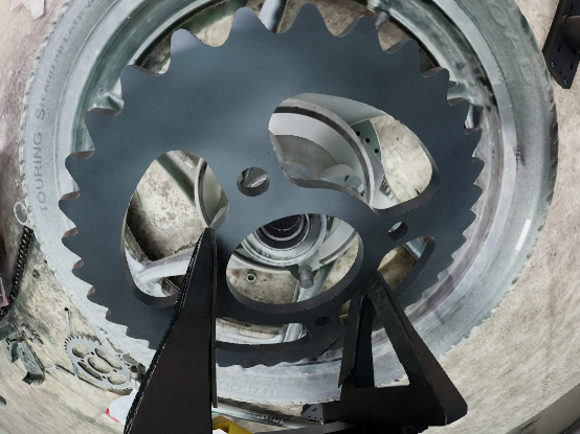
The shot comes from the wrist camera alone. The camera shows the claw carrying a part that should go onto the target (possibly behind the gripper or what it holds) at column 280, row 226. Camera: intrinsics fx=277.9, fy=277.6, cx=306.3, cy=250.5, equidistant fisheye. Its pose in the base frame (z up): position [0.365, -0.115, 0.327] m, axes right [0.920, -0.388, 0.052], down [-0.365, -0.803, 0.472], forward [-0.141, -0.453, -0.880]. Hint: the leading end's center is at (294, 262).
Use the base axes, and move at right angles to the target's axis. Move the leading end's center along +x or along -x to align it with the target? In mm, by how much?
-x, 8 mm
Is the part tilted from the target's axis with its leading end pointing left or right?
left
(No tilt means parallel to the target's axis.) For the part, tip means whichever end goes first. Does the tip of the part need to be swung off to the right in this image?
Yes.
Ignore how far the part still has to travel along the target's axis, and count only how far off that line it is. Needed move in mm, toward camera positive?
-4 mm
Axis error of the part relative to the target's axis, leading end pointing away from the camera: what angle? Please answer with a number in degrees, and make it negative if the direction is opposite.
-15
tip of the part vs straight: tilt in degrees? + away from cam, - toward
-15°
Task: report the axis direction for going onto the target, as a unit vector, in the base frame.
[0.00, 0.00, -1.00]
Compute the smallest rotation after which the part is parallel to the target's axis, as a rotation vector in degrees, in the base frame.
[-19, -5, 0]
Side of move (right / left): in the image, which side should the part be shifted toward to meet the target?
Left
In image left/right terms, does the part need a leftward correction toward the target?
Yes
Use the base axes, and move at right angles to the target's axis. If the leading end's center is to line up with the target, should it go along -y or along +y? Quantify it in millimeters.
-y, 1 mm
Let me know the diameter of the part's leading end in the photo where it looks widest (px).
419 px
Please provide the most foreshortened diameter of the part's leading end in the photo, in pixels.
346 px
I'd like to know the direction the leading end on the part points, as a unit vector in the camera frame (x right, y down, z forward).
[-0.25, -0.67, 0.70]
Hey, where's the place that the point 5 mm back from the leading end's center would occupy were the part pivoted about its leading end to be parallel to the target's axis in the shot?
(294, 268)
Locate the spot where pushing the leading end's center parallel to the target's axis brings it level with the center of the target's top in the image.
(293, 220)
